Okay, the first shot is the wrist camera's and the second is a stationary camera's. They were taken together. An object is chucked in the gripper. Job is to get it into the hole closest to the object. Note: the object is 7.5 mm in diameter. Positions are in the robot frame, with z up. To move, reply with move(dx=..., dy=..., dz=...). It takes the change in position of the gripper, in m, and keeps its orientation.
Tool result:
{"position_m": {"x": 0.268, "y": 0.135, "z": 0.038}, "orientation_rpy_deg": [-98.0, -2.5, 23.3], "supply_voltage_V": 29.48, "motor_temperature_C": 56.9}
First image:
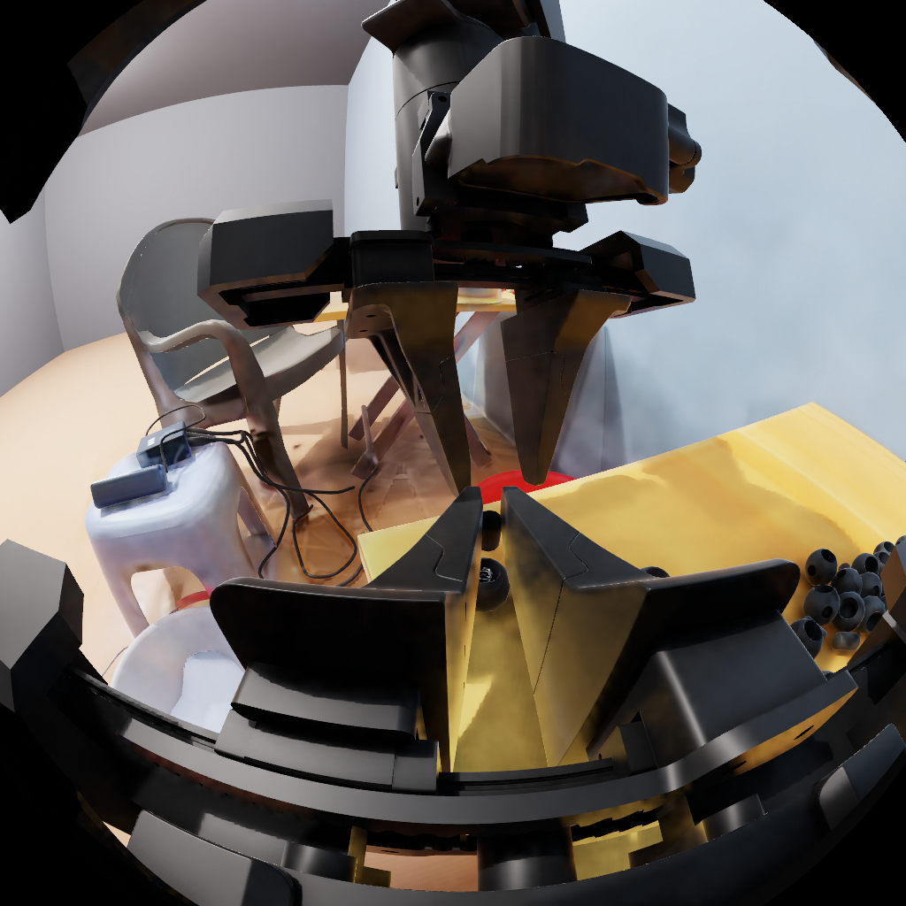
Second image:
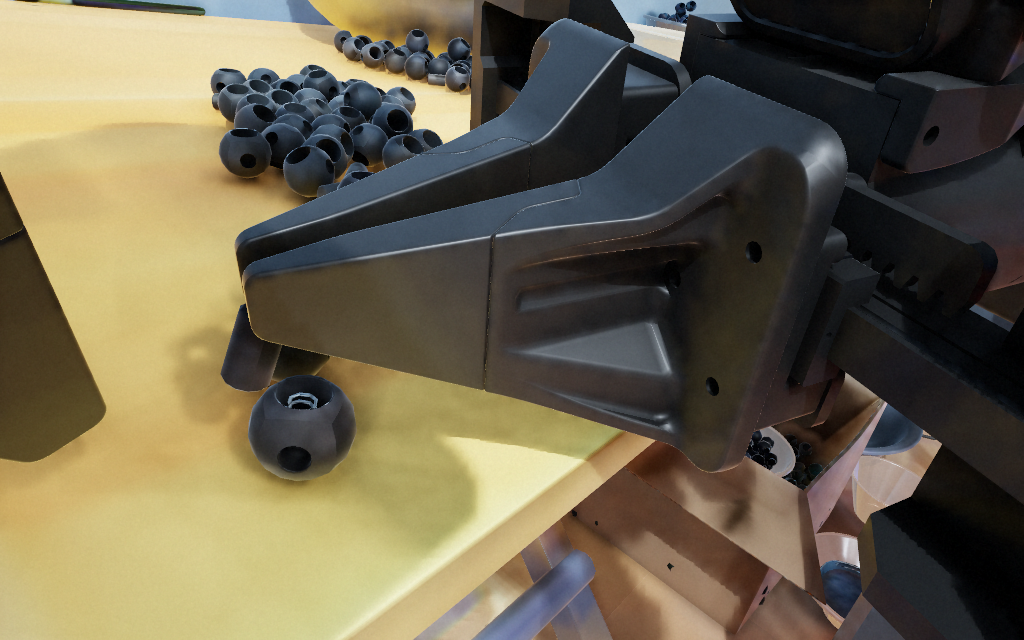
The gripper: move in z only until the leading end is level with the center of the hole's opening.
move(dx=0.000, dy=0.000, dz=-0.003)
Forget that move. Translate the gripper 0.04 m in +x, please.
move(dx=0.040, dy=0.000, dz=0.000)
